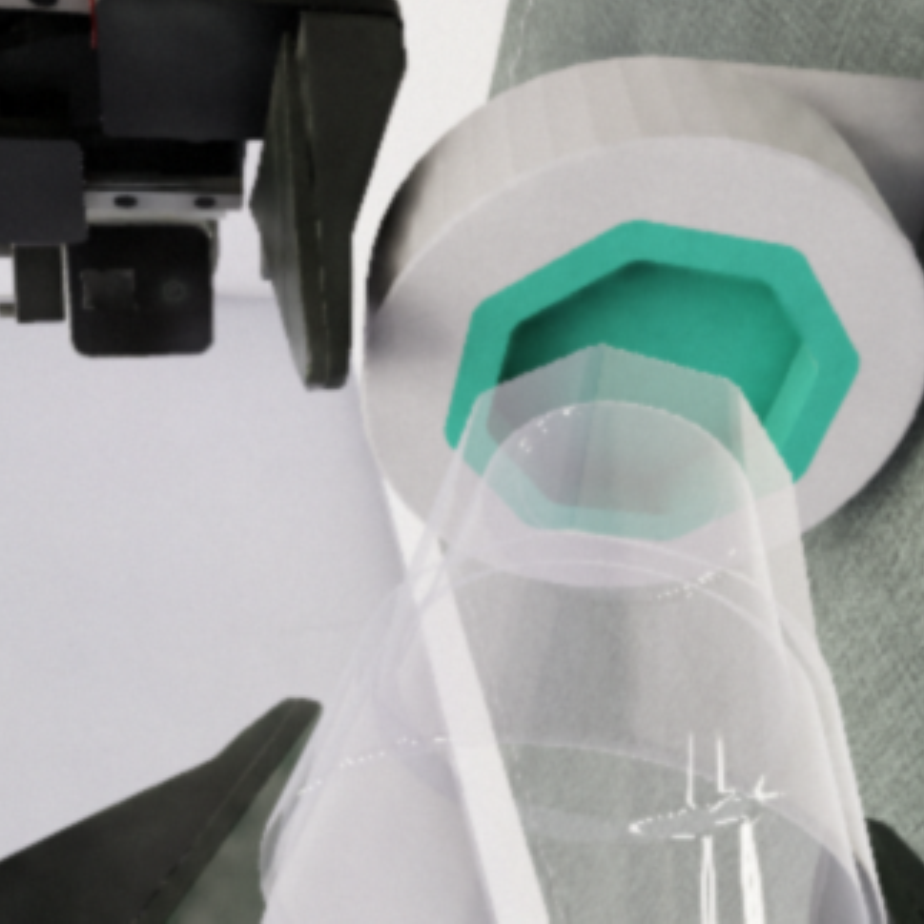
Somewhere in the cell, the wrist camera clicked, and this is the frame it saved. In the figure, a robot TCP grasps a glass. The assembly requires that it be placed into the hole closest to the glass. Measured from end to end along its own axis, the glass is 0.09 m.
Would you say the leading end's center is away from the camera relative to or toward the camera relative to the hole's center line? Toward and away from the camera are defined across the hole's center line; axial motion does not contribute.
Toward
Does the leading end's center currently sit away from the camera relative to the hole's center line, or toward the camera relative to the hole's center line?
Toward
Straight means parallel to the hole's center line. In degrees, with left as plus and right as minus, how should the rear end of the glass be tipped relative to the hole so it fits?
-12°
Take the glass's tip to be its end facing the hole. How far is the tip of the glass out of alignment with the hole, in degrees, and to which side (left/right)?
12 degrees, right
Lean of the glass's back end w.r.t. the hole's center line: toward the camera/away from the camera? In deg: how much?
Toward, 5°
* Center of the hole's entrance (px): (652, 400)
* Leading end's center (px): (619, 483)
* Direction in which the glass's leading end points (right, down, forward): [0.10, -0.61, 0.79]
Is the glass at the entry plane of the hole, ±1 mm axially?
No
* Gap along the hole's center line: 27.0 mm
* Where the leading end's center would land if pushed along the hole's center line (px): (602, 395)
